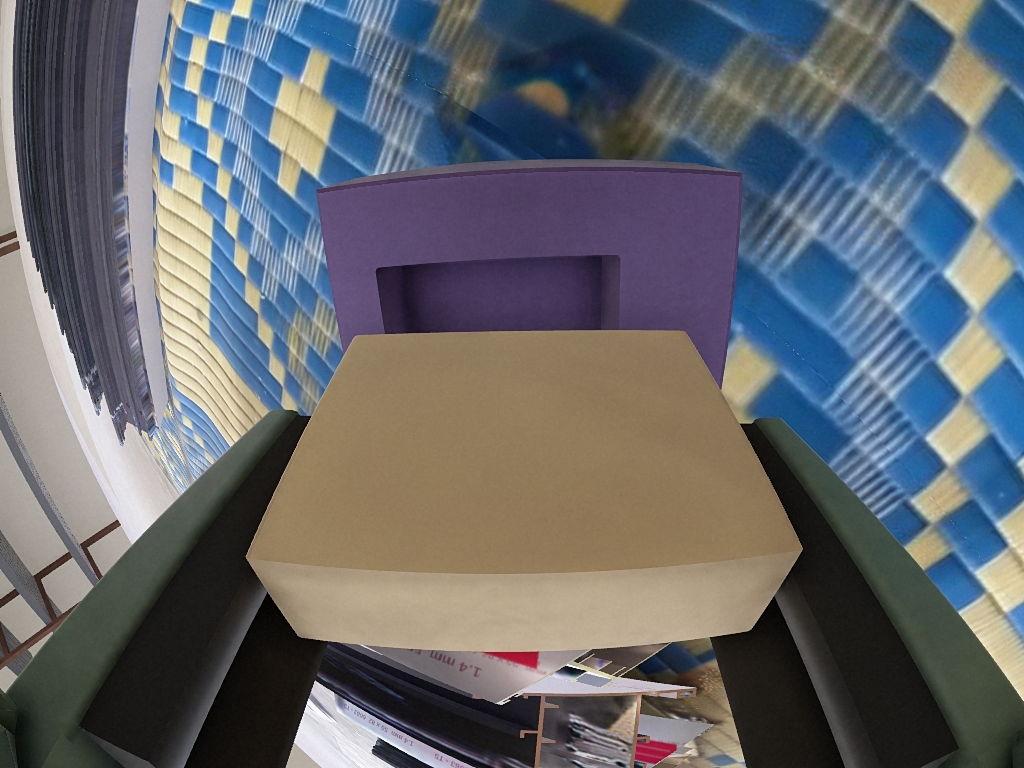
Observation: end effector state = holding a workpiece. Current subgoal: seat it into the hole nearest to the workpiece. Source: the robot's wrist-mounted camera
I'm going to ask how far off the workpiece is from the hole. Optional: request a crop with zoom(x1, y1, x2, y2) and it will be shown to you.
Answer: zoom(140, 138, 770, 768)
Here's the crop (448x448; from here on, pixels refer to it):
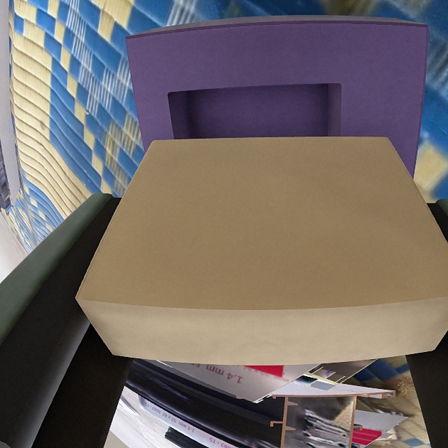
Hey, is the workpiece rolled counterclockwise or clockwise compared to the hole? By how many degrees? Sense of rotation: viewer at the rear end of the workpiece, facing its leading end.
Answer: Clockwise, 1.9 degrees
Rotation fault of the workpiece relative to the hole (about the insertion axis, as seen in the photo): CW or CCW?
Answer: CW
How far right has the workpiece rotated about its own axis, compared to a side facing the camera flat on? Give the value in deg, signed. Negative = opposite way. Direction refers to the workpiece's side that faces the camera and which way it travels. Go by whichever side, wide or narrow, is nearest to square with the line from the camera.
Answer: 0.5
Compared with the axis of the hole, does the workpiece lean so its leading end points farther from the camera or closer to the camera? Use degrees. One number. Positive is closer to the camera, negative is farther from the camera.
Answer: 6.1
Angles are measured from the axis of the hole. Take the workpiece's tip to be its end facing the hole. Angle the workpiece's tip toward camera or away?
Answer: away
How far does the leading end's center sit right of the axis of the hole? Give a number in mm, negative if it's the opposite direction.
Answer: 3.7
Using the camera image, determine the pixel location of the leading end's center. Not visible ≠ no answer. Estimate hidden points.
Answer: (271, 229)
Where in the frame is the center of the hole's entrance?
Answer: (258, 165)
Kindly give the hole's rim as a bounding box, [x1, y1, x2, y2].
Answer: [167, 83, 341, 233]
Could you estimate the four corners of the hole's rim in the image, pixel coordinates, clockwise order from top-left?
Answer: (167, 92), (341, 83), (335, 228), (191, 233)
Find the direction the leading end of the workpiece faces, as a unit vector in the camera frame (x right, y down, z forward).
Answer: [0.00, -0.56, 0.83]
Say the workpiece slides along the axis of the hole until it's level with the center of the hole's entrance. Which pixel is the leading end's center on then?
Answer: (270, 166)
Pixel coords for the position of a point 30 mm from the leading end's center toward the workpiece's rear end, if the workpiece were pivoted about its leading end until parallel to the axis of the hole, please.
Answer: (273, 334)
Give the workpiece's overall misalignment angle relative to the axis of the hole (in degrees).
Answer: 6.1 degrees
